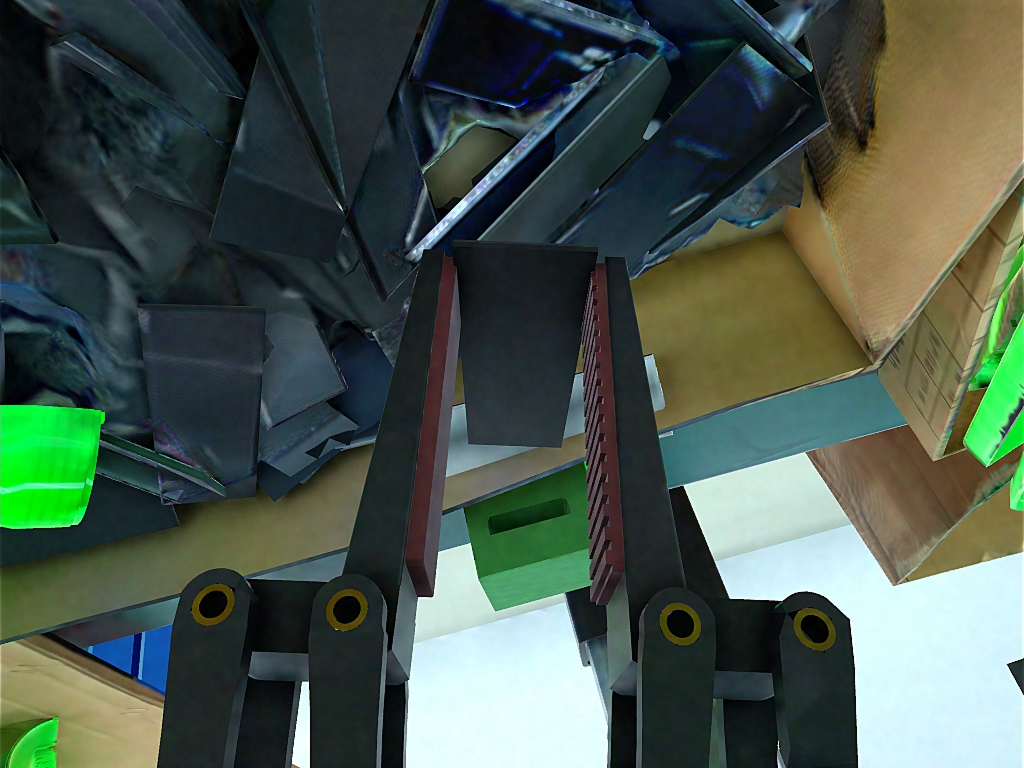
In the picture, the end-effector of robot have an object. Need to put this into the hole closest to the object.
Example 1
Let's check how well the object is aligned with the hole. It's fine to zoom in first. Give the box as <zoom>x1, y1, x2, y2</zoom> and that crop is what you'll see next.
<zoom>260, 170, 680, 590</zoom>
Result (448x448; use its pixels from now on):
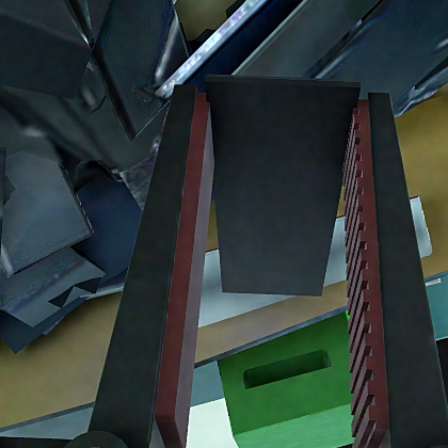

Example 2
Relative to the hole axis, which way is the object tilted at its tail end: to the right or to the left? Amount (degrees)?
7 degrees right

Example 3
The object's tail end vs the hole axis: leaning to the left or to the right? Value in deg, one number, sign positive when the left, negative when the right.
-7

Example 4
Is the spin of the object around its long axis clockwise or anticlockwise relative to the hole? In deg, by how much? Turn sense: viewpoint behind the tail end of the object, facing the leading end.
15 degrees clockwise

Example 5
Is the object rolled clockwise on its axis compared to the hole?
yes

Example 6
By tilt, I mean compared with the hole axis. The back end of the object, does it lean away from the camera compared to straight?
No

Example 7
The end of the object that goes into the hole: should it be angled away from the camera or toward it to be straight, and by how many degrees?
Toward the camera, 2°

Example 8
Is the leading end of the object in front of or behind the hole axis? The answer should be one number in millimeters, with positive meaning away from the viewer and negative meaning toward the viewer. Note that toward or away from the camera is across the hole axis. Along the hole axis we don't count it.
-2

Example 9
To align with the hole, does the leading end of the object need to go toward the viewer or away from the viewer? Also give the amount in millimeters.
2 mm away

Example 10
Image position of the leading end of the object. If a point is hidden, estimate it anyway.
(271, 290)

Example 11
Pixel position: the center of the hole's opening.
(286, 368)

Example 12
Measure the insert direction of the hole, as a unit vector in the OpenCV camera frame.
[0.11, 0.54, 0.84]

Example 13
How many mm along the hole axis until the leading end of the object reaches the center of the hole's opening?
72 mm

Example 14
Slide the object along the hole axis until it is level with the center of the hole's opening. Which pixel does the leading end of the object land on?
(290, 373)

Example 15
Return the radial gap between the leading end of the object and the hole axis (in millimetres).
2
